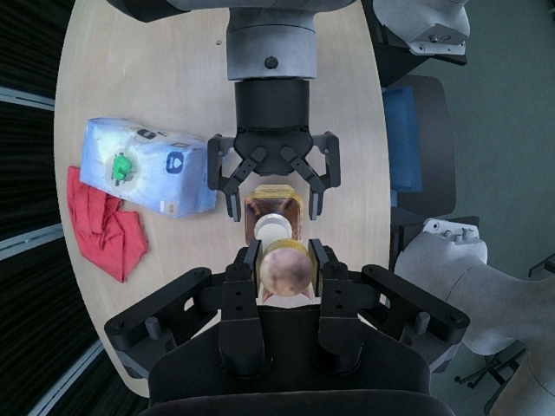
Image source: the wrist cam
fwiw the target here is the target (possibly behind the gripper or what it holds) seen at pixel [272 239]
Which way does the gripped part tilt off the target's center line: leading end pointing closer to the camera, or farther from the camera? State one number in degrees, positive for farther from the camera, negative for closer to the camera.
6
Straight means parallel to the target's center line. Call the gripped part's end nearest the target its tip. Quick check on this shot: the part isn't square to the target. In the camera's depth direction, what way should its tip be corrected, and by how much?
Toward the camera, 6°
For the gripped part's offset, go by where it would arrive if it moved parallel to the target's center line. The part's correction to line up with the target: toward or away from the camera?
Toward
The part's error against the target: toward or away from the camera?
Away
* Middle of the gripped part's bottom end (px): (285, 262)
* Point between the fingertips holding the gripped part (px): (285, 256)
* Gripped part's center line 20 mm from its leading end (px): (286, 271)
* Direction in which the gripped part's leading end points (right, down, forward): [0.02, -0.06, 1.00]
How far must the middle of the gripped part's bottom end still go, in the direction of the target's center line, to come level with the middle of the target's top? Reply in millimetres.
Unclear at this size: about 20 to 39 mm. A closer look would help.
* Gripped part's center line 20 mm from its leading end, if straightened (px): (287, 274)
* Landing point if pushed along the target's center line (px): (284, 248)
